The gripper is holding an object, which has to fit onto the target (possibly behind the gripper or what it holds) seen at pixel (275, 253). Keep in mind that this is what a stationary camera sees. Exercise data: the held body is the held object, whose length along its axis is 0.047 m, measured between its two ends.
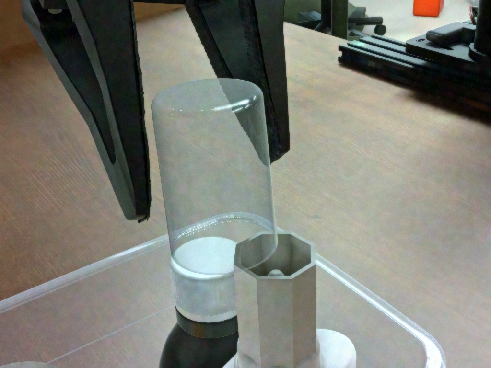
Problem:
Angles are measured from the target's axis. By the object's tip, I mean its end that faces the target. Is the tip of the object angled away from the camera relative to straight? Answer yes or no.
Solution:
no

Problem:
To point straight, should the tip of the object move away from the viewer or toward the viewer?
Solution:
away

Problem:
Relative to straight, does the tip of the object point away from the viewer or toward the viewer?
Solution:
toward

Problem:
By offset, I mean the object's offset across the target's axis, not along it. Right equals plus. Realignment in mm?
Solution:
15 mm

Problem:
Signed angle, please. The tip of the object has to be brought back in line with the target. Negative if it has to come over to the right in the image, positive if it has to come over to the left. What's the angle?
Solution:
2°

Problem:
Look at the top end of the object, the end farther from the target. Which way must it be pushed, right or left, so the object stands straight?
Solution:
Right
